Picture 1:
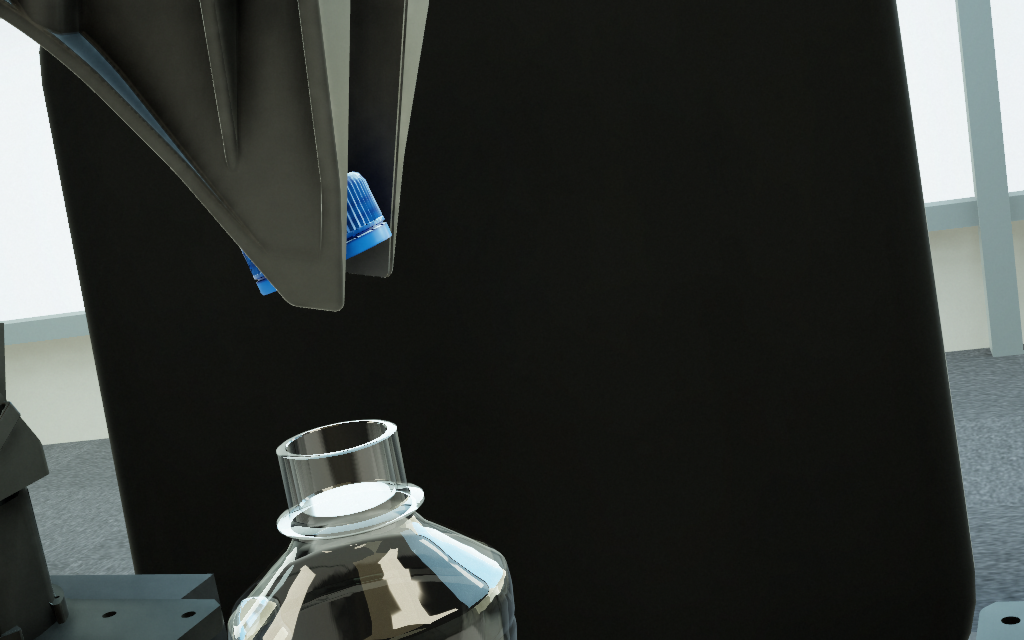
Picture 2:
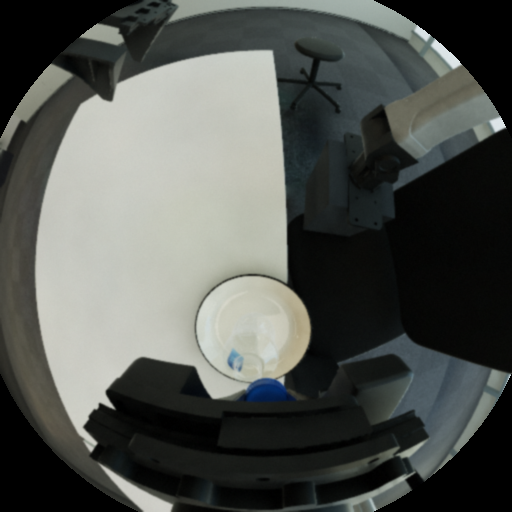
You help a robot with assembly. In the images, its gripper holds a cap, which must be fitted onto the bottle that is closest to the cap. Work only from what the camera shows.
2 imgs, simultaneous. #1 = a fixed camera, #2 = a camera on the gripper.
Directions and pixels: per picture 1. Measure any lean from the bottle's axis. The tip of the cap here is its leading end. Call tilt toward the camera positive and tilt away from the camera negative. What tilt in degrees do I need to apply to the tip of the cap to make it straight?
-6°
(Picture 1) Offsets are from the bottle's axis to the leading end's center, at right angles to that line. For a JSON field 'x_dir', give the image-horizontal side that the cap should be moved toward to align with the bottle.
left
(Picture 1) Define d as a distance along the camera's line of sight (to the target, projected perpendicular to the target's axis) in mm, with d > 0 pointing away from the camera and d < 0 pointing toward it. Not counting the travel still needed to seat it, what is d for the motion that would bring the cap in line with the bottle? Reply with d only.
-16.2
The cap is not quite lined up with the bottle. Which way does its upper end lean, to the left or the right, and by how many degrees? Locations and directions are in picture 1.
To the left, 14°
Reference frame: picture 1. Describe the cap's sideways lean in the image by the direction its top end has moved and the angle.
Left, 14°
